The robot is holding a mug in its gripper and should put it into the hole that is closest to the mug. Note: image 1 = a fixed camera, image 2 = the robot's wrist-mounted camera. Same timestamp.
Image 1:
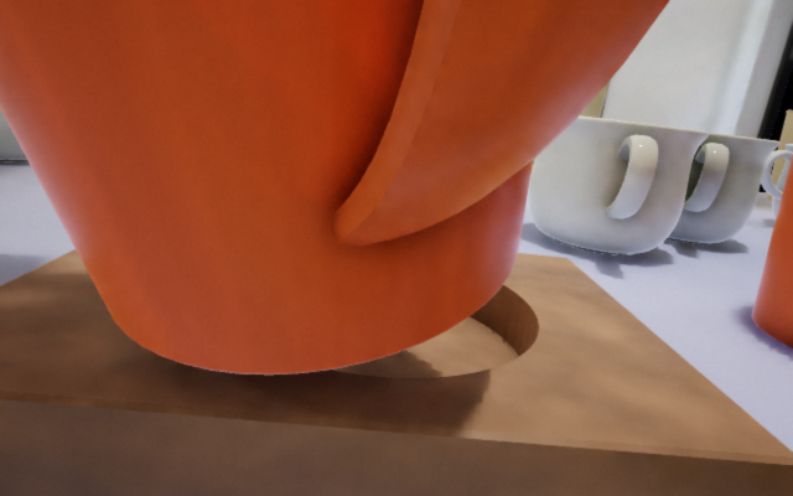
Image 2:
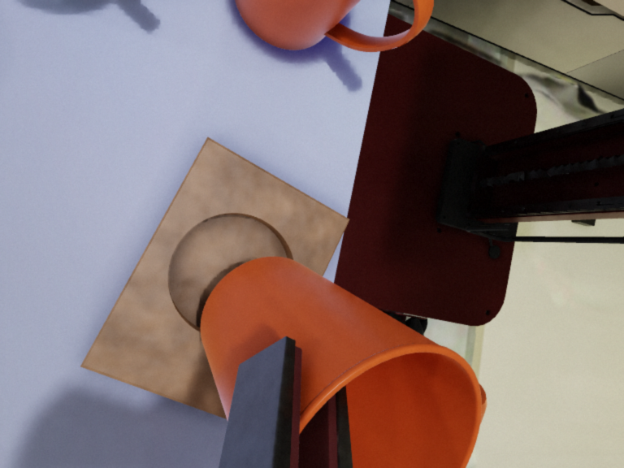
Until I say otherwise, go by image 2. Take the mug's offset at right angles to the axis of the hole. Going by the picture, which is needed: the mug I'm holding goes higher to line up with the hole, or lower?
higher
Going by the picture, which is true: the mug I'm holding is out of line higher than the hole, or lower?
lower
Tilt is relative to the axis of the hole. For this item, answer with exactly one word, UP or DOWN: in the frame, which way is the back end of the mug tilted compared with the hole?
DOWN
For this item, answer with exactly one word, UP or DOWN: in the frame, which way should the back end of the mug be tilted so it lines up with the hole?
UP
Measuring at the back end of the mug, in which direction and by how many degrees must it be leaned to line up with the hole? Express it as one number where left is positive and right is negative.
+8°
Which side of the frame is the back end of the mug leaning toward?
Right
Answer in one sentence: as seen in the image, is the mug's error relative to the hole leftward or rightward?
Its error is rightward.
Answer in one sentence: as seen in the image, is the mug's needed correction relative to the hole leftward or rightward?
Its needed correction is leftward.
